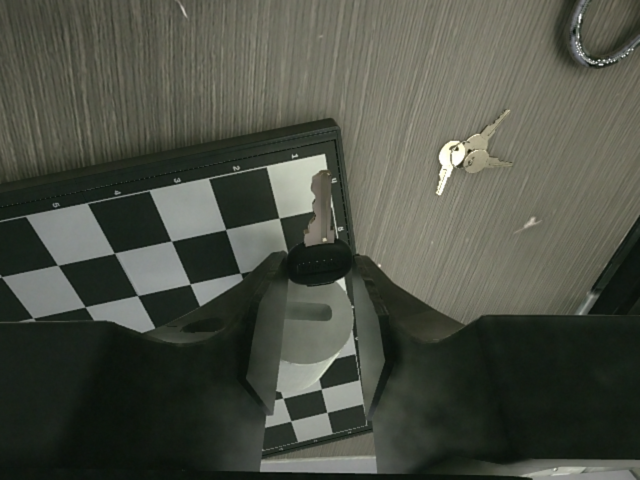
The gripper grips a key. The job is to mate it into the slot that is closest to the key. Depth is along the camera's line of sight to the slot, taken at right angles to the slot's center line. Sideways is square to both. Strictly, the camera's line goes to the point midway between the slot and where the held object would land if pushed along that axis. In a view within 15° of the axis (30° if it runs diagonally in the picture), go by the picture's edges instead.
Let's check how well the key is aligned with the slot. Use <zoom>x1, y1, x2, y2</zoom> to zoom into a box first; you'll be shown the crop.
<zoom>220, 170, 430, 380</zoom>
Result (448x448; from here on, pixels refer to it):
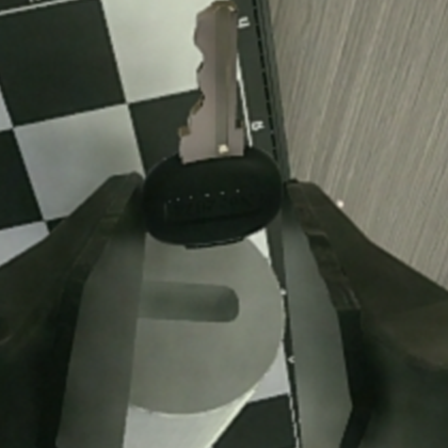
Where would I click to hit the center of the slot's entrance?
(175, 300)
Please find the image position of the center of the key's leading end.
(211, 236)
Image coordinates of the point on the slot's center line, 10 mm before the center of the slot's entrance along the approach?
(183, 281)
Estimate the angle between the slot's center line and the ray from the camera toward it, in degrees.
27
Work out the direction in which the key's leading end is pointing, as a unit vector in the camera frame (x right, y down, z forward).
[0.00, 0.59, 0.81]
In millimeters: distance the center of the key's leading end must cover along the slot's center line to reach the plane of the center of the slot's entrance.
30.4 mm
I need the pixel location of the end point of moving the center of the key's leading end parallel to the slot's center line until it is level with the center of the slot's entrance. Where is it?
(182, 300)
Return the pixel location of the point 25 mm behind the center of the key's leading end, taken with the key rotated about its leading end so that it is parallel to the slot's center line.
(243, 166)
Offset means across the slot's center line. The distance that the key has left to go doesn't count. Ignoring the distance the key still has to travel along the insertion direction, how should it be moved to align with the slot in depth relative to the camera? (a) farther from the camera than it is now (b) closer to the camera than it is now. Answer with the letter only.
b
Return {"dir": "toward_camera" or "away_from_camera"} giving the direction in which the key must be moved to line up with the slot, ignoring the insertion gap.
{"dir": "toward_camera"}
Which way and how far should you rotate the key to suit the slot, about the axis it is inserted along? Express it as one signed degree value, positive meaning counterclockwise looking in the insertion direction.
-7°
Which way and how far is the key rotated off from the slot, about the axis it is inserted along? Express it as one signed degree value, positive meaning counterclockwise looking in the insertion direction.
+7°
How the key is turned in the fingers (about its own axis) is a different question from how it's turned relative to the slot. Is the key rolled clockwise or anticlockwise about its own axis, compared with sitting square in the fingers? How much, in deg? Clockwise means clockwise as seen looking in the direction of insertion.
9° anticlockwise
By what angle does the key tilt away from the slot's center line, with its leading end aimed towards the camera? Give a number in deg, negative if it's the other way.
-5
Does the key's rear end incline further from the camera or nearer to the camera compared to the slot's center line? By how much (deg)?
5° nearer
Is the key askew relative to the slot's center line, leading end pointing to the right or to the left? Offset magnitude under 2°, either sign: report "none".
Right
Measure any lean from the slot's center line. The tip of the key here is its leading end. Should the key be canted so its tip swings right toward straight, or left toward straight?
Left
